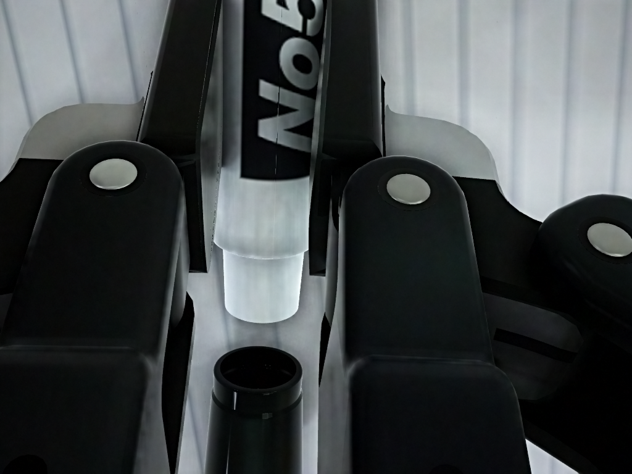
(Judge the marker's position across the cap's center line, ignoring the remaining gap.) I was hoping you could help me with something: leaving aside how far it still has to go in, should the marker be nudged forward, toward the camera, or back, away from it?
back
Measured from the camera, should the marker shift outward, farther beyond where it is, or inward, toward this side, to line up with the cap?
Outward
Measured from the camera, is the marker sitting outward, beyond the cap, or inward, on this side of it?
Inward
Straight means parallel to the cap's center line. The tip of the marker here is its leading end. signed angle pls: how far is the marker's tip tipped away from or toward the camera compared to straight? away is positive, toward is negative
+2°
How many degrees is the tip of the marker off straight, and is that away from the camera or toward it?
2°, away from the camera
